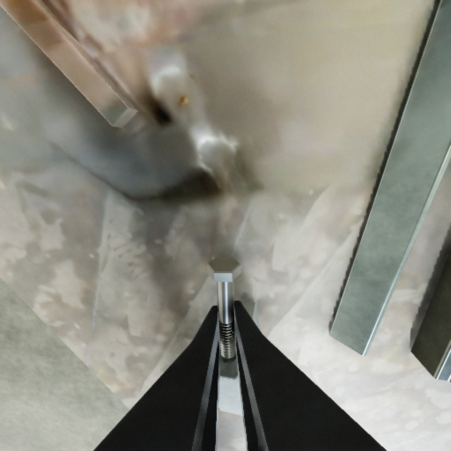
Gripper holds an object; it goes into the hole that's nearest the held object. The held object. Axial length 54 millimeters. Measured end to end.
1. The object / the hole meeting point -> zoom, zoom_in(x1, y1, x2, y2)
zoom_in(190, 300, 290, 400)
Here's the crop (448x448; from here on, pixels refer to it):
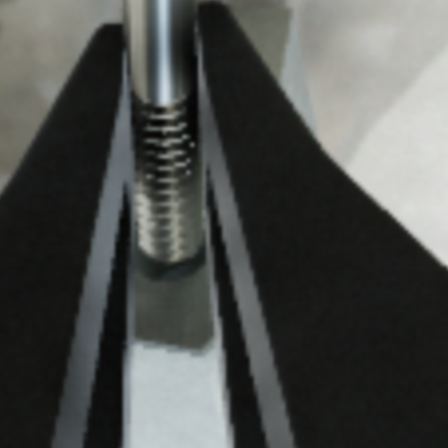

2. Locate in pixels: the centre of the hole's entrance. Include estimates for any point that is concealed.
(171, 240)

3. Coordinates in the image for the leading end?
(171, 236)

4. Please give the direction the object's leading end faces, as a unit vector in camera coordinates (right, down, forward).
[0.04, 0.93, 0.37]

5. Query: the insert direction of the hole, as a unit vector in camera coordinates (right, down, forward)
[0.20, 0.92, 0.34]

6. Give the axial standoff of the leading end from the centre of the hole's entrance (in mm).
3.0 mm

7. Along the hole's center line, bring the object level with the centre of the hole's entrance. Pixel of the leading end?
(176, 254)

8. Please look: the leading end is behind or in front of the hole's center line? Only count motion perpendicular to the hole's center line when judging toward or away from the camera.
in front

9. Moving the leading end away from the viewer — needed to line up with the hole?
yes

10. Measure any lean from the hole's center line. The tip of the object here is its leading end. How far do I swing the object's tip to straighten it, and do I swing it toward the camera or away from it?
4°, toward the camera

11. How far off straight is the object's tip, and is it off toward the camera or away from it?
4°, away from the camera

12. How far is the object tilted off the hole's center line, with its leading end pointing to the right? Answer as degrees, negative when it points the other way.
-9

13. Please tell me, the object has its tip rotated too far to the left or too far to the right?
Too far to the left.

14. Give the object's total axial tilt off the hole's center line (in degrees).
10°
